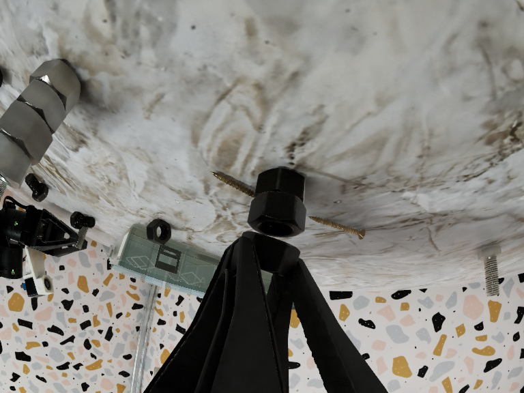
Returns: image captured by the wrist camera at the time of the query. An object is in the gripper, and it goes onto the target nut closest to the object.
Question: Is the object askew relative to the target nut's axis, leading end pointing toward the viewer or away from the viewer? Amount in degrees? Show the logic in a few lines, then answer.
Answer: If it were straight, the object would be seen about 73° from end-on
It's seen about 85° from end-on
Its rear end leans 85 - 73 = 12° away from the viewer, so its leading end points toward the viewer
=> 12° toward
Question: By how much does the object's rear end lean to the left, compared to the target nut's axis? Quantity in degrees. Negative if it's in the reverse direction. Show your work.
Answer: Leading end at (272, 239)
10 mm back along its center line: (263, 263)
If it were straight, that would be at (268, 264)
The difference has a component of 4.8 px to the left
At about 2.63 px/mm, that's 4.8 / 2.63 = 1.8 mm
Its rear end leans asin(1.8 / 10) = 10° that way, so its leading end points to the right
=> 10
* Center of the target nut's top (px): (275, 229)
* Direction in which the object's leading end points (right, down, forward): [0.34, -0.91, 0.25]
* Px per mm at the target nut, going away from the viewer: 0.8
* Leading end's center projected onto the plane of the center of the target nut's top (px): (274, 227)
